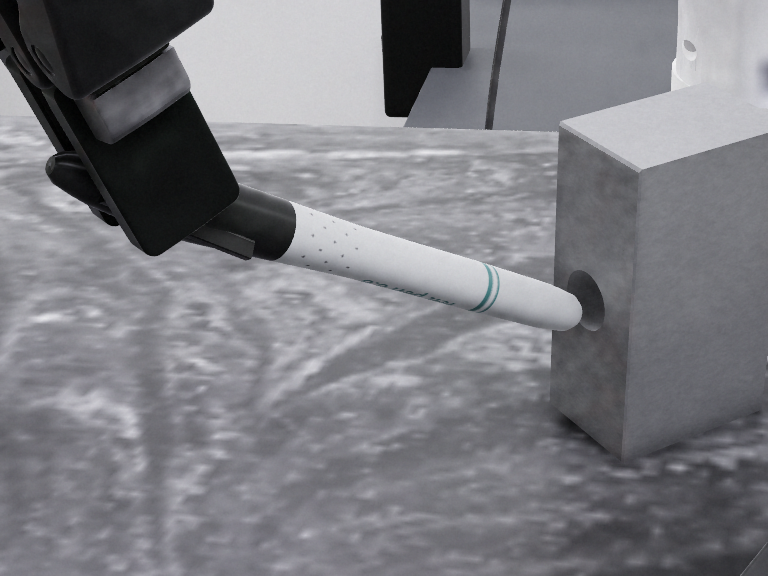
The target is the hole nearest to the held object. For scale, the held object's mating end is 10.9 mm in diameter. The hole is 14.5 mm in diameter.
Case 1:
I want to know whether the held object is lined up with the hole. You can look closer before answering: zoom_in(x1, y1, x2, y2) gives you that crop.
zoom_in(410, 230, 630, 450)
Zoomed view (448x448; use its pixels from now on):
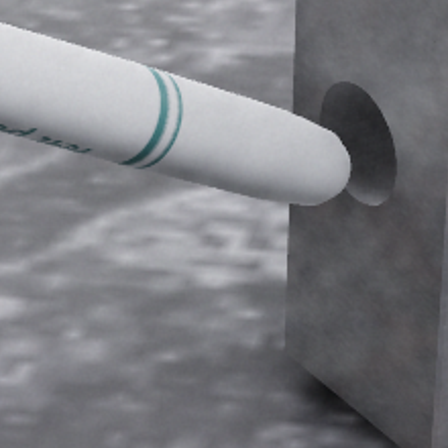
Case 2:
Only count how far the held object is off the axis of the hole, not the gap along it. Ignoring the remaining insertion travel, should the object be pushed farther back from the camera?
No.
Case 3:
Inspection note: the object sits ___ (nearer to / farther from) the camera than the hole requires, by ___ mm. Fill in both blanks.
Farther from, 1.6 mm
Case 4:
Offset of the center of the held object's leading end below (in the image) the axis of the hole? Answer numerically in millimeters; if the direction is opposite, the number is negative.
2.2
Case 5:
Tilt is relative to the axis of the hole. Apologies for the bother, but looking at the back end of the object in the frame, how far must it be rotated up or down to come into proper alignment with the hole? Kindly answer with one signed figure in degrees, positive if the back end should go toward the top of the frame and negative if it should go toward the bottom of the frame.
-24°
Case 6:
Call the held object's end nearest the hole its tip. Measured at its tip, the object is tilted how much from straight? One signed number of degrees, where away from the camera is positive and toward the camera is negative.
+20°
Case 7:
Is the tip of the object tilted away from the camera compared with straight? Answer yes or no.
yes
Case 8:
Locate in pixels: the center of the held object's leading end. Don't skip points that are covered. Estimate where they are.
(333, 172)
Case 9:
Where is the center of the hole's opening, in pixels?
(357, 143)
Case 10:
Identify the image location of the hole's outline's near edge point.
(390, 132)
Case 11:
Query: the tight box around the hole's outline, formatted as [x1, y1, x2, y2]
[320, 81, 396, 204]
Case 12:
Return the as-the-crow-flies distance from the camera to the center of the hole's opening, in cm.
37.3 cm
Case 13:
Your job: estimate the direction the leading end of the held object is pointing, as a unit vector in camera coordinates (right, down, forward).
[0.75, 0.21, 0.63]
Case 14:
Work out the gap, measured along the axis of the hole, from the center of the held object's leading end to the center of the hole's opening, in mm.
3.3
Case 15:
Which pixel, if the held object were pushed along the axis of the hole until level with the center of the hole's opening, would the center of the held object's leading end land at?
(357, 164)
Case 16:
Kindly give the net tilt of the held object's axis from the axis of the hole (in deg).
31
